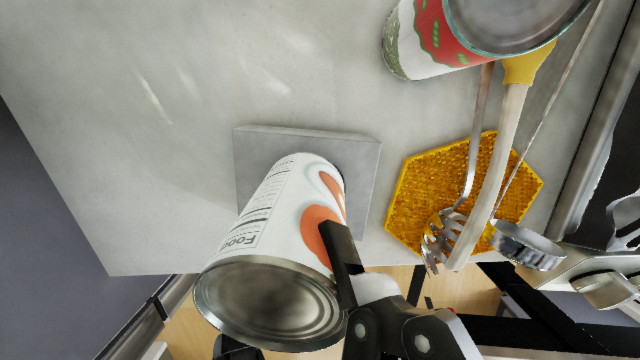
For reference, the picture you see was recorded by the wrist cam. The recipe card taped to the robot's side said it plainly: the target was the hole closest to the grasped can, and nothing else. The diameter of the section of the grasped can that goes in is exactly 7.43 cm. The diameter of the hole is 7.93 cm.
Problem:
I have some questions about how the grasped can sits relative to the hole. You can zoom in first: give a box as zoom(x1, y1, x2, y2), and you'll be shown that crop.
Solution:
zoom(160, 80, 440, 360)
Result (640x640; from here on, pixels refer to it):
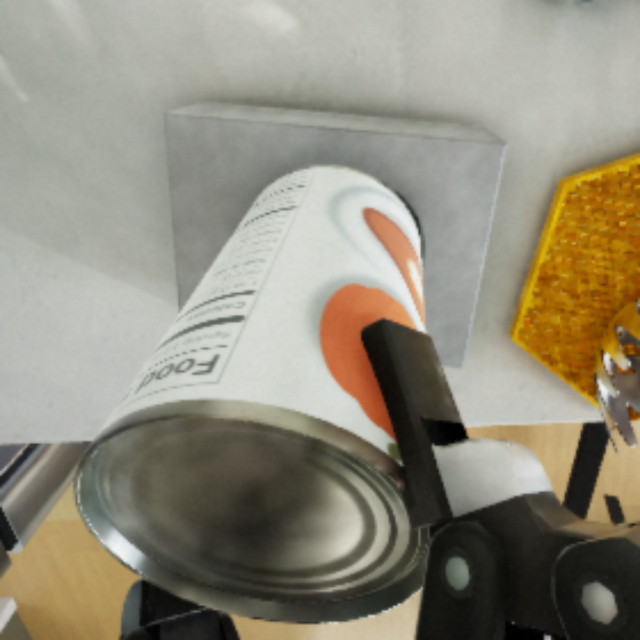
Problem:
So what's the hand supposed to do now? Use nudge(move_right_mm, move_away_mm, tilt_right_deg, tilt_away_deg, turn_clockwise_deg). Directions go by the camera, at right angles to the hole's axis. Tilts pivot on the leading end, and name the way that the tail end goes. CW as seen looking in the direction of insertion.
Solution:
nudge(3.9, 9.3, 1, -8, 0)
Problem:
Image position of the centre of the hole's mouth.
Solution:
(340, 254)
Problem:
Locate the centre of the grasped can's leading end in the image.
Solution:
(332, 247)
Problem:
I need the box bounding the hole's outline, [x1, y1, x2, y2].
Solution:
[255, 170, 425, 328]
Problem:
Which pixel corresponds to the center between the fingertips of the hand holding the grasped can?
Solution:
(277, 368)
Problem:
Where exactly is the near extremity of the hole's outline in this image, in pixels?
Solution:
(359, 172)
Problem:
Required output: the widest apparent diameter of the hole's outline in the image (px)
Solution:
171 px
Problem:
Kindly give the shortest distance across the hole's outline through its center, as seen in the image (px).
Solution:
158 px
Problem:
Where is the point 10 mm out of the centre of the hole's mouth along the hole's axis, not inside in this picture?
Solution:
(337, 264)
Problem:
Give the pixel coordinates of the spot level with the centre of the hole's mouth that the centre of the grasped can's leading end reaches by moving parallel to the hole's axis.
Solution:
(335, 234)
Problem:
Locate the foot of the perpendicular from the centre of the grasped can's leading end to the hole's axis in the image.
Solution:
(336, 269)
